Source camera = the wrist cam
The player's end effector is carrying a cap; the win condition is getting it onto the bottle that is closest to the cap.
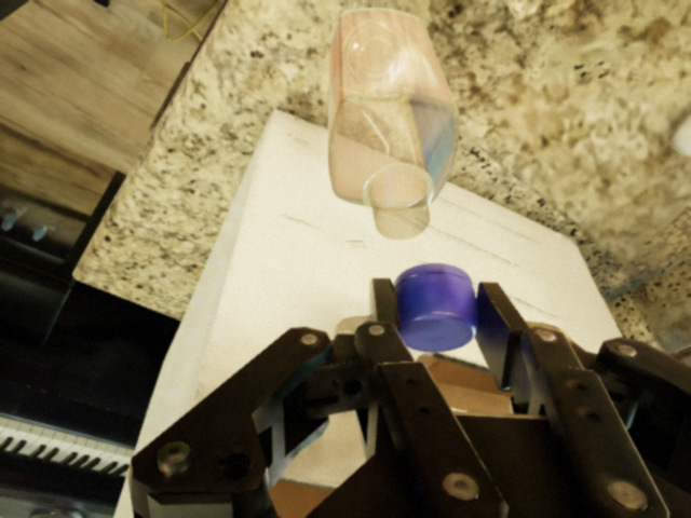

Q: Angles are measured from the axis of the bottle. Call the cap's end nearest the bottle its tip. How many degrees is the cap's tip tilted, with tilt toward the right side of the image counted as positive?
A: 5°

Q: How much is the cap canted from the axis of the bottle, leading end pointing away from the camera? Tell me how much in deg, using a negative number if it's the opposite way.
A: -7

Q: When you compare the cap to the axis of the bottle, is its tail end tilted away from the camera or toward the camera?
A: away

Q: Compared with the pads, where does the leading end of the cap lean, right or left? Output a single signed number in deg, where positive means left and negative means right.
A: 0

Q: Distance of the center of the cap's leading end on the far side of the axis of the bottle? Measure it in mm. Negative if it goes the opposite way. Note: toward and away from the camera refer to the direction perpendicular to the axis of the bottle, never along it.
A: 7.7

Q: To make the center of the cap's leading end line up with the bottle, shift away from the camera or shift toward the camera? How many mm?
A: 7.7 mm toward
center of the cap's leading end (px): x=431, y=285
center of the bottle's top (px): x=402, y=220
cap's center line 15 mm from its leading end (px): x=434, y=319
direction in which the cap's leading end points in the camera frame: [0.04, -0.80, 0.60]
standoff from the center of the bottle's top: 30.9 mm
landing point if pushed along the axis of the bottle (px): x=420, y=231
